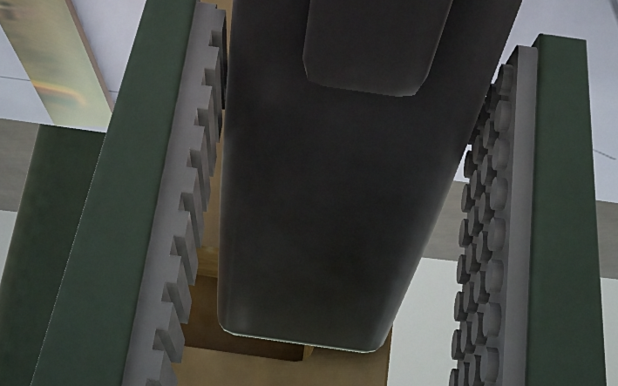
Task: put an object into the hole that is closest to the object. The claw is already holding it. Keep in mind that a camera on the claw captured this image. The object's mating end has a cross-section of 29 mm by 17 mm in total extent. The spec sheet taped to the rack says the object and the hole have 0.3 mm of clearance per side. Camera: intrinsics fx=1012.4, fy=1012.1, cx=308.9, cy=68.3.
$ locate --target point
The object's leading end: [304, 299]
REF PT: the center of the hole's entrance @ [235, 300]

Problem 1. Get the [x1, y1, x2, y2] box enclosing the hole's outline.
[142, 239, 324, 364]
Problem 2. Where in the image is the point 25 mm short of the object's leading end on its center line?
[316, 242]
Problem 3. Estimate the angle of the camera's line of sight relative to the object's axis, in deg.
21
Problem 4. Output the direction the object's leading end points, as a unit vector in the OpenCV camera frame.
[-0.08, 0.55, 0.83]
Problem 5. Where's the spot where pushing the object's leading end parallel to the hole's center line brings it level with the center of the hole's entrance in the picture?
[303, 302]
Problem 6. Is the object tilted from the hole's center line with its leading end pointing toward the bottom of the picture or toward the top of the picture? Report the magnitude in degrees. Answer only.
12 deg down
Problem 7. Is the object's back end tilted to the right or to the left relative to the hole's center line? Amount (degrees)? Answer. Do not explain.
1 deg right
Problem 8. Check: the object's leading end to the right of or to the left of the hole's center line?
Right
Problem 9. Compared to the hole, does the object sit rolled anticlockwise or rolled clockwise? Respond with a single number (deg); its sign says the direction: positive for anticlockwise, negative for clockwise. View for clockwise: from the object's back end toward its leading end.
0
